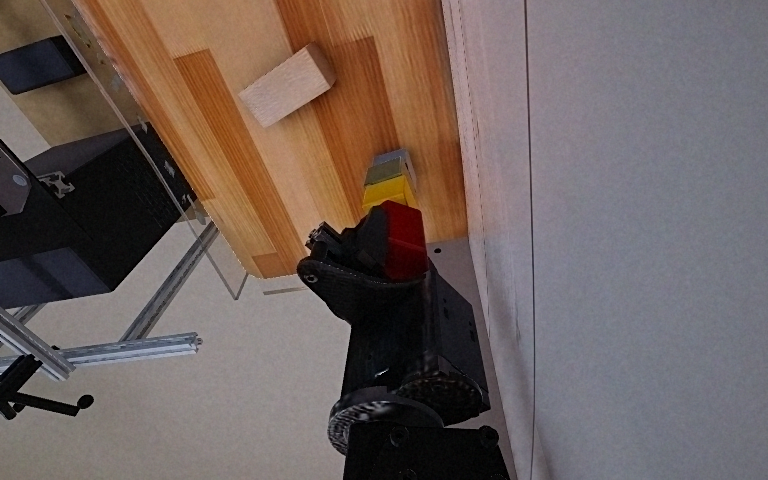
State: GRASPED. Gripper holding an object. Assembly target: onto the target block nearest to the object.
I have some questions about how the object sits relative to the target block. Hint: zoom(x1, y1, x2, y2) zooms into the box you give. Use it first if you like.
zoom(340, 130, 500, 290)
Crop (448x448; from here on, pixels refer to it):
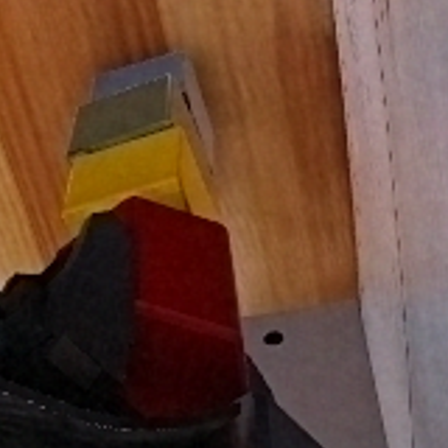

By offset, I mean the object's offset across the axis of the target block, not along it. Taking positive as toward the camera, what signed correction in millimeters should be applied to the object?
-4.3 mm

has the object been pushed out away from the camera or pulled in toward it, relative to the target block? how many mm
pulled in toward the camera, 4.3 mm

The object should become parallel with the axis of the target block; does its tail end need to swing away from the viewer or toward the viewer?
away

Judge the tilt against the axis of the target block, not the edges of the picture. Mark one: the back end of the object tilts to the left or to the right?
right

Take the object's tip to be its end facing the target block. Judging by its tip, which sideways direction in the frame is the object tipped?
Left
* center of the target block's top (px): (141, 248)
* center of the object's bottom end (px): (148, 277)
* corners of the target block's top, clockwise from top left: (60, 217), (180, 181), (219, 278), (104, 309)
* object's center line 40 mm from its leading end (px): (149, 391)
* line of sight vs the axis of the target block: 34°
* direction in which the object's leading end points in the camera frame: [0.01, -0.57, 0.82]
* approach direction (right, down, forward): [0.06, -0.60, 0.80]
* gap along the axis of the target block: 17.5 mm
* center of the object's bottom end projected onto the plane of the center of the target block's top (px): (151, 234)
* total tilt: 3°
